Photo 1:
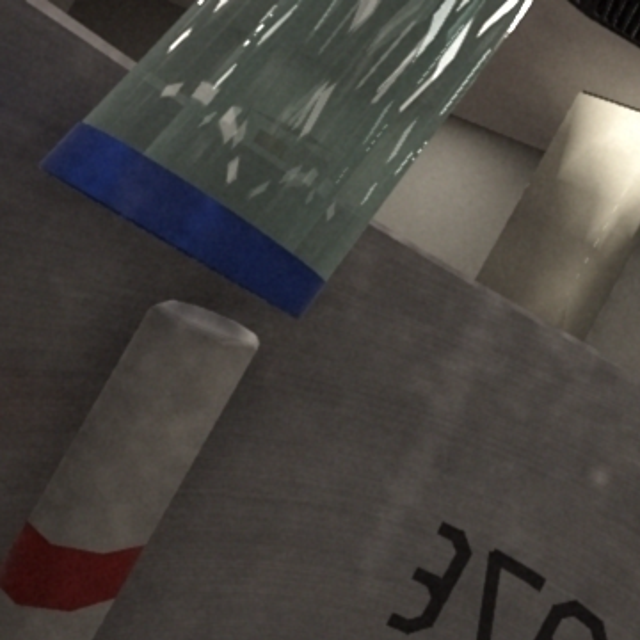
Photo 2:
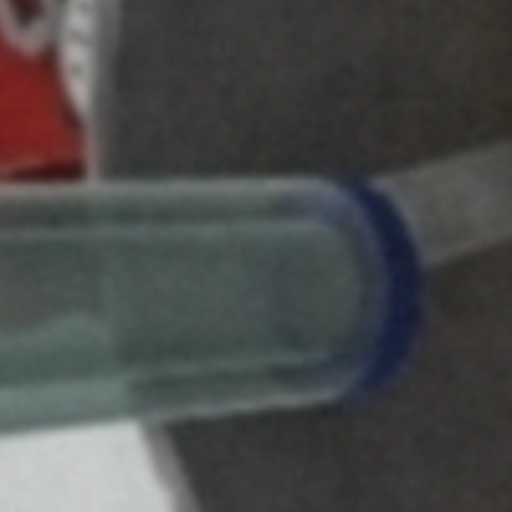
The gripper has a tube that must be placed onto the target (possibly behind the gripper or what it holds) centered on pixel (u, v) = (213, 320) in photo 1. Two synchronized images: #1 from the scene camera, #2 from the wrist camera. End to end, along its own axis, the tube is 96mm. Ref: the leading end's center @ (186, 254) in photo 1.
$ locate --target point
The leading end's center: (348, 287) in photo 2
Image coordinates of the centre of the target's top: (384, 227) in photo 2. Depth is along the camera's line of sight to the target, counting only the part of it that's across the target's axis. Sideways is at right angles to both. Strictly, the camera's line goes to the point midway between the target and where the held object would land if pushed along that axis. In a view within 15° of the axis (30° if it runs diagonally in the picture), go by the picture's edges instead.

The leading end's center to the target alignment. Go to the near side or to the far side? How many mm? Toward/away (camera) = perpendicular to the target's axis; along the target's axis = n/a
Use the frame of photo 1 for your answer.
far side, 2.9 mm
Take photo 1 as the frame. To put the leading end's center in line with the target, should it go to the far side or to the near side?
far side
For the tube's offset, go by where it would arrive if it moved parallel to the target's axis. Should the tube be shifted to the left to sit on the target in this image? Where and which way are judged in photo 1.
No
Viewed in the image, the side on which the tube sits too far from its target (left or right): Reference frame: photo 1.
Left
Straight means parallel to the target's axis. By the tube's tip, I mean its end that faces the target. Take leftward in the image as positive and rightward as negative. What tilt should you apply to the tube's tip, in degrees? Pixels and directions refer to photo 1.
-7°
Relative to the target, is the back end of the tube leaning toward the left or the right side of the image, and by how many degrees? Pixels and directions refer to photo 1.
Toward the right side, 7 degrees
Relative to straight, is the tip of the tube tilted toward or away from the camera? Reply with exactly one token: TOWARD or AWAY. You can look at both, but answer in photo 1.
TOWARD
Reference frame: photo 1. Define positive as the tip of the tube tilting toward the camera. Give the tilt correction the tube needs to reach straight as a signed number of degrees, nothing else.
-8
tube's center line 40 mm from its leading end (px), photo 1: (378, 21)
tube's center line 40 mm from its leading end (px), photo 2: (89, 304)
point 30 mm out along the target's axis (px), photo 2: (210, 282)
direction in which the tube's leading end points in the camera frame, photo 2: [0.68, 0.06, 0.73]
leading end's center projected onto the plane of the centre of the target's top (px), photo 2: (384, 274)
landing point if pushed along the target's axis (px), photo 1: (157, 304)
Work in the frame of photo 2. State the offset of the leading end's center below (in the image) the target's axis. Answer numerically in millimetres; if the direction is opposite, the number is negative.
5.9
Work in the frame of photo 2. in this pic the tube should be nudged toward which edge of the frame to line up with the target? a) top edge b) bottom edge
a
